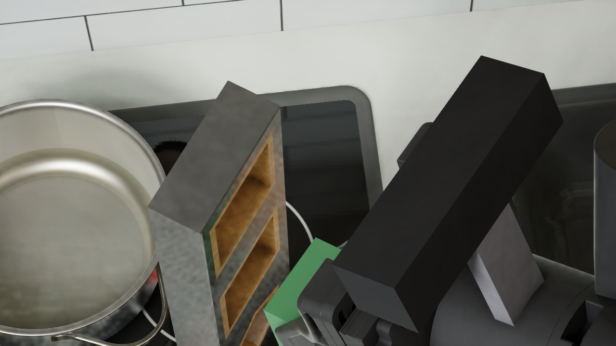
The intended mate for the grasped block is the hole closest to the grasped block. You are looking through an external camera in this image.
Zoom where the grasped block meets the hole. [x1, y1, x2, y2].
[130, 106, 370, 346]
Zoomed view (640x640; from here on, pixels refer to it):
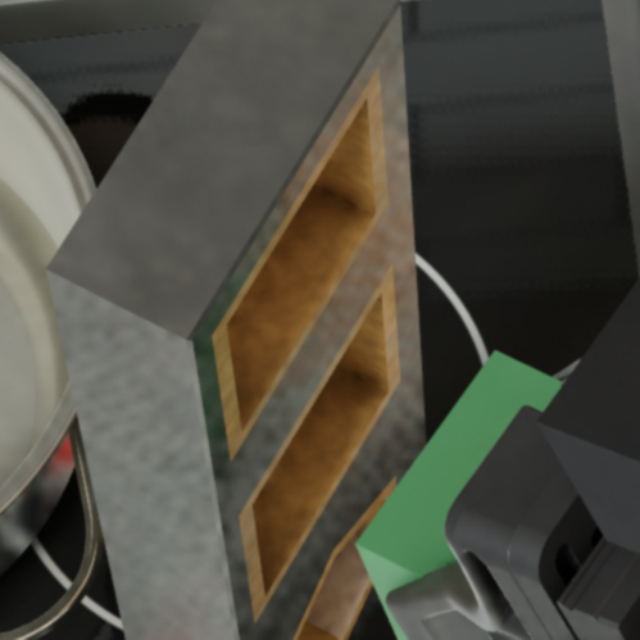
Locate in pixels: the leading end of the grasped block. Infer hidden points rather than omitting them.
(450, 507)
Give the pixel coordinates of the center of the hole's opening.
(322, 446)
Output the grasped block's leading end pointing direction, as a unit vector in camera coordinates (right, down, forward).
[-0.81, -0.37, 0.45]
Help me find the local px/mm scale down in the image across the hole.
6.5
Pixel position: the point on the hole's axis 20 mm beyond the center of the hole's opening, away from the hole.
(436, 503)
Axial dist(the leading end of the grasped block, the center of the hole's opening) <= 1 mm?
no
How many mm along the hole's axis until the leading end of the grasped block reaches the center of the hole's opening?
22.9 mm
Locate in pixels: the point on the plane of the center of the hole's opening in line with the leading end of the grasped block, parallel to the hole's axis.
(319, 440)
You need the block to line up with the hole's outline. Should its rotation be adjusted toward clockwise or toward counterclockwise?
It should be adjusted toward counterclockwise.
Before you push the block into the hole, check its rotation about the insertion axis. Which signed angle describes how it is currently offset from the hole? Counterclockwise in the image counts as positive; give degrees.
-2°
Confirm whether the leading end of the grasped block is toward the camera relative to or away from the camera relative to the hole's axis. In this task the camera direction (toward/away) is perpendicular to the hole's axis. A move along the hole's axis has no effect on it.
toward
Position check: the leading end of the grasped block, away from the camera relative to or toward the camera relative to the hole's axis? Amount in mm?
3.4 mm toward
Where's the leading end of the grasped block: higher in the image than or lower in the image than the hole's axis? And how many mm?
0.5 mm higher
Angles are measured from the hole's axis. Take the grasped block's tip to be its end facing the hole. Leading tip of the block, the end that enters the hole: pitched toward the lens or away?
Away
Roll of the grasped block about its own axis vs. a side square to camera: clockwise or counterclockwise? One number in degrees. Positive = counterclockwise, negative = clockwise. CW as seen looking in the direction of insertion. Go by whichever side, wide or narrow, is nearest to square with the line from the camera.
-21
